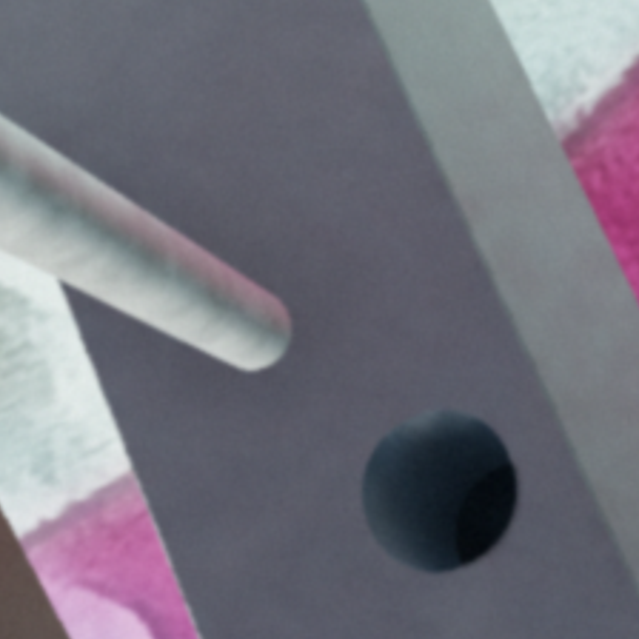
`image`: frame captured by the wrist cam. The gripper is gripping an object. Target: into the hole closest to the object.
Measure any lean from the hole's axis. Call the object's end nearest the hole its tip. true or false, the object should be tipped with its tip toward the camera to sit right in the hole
true
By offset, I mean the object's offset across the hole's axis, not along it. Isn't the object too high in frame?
Yes
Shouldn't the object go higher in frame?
No
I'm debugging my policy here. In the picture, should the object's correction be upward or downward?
Downward
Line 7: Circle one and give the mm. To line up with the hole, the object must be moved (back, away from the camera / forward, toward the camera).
Back, away from the camera, 0.7 mm
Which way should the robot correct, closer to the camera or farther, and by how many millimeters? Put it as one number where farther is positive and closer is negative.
+0.7 mm
